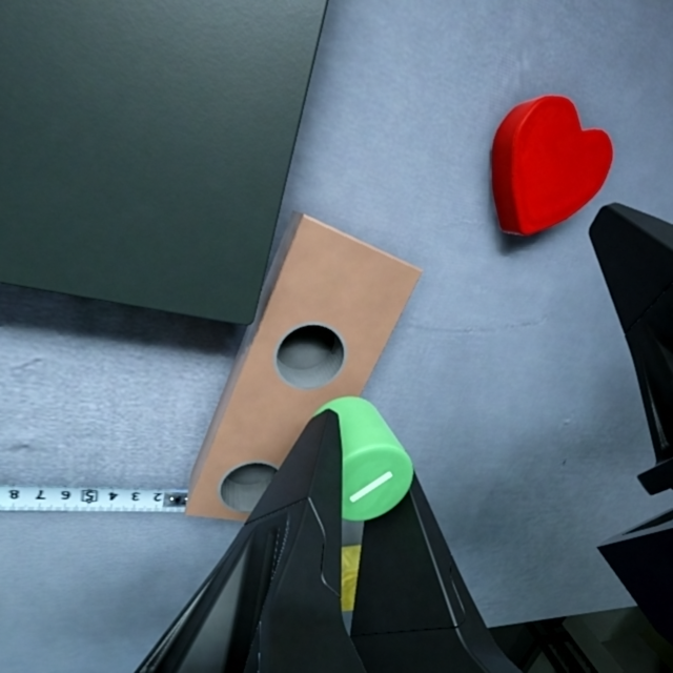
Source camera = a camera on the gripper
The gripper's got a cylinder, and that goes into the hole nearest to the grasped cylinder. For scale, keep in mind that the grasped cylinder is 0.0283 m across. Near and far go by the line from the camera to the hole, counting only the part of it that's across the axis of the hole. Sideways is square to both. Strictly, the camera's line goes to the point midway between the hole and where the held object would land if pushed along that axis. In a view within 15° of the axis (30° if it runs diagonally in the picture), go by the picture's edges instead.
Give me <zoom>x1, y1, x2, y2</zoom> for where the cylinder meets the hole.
<zoom>170, 240, 470, 540</zoom>
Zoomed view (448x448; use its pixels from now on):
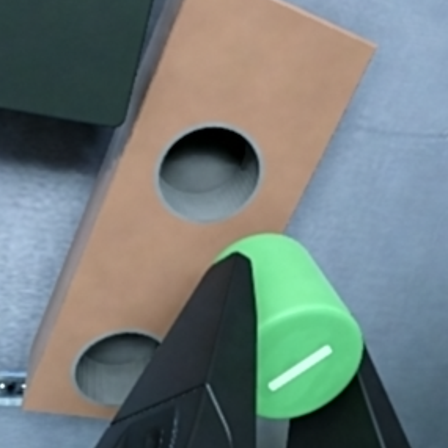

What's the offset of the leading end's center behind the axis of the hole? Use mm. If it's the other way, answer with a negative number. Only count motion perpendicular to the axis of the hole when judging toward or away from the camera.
16.4

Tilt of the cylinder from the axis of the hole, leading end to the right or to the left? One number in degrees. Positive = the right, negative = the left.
-1

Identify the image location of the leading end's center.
(257, 282)

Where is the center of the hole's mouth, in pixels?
(210, 174)

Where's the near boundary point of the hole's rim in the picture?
(190, 131)

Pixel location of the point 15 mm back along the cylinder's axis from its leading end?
(277, 322)

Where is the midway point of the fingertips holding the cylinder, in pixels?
(273, 287)

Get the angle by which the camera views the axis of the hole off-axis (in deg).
27

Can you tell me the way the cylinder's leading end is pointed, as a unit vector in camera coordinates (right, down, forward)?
[-0.28, -0.36, 0.89]

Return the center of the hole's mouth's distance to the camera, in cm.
15.0 cm

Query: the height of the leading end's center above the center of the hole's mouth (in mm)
30.8

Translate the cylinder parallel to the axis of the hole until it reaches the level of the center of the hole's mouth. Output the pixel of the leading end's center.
(229, 219)

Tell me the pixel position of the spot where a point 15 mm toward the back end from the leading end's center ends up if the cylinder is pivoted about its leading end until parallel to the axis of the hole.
(276, 323)
